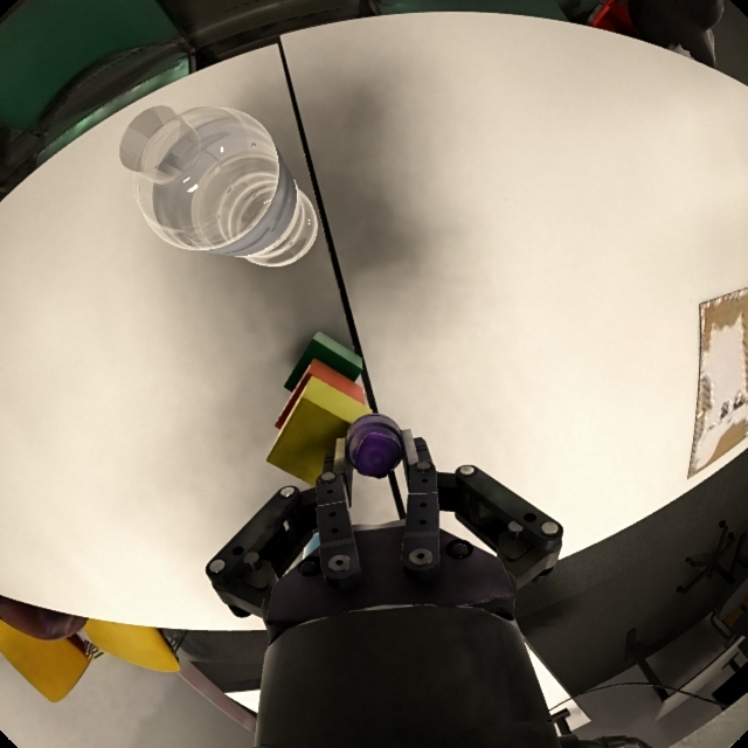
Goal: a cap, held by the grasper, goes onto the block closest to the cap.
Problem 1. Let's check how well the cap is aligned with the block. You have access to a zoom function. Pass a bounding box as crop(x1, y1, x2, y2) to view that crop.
crop(140, 250, 510, 620)
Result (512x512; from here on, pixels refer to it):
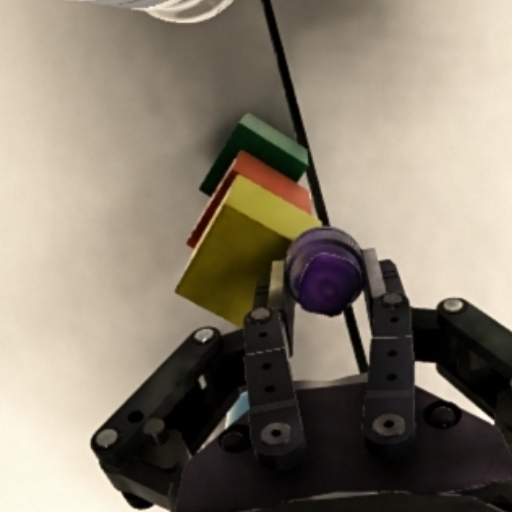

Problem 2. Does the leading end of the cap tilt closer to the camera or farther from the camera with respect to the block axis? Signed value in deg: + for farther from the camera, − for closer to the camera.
4

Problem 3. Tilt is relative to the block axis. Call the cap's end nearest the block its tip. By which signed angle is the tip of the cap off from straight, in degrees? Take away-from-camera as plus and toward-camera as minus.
+4°

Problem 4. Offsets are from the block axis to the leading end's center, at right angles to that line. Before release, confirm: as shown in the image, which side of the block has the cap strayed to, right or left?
Right

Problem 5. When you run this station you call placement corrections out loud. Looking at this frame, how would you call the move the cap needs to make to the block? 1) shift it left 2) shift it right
1

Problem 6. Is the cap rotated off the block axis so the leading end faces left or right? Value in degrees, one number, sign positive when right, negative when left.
2

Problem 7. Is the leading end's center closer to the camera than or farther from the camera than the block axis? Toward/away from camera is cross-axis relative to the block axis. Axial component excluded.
closer

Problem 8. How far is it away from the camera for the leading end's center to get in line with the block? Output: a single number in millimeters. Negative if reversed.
12
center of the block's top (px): [247, 277]
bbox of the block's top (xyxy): [172, 202, 327, 343]
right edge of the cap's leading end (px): [363, 264]
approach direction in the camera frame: [-0.05, -0.24, 0.97]
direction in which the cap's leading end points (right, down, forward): [-0.02, -0.16, 0.99]
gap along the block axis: 6 mm
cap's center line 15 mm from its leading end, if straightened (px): [326, 278]
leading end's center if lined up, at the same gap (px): [246, 283]
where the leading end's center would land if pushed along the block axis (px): [324, 257]
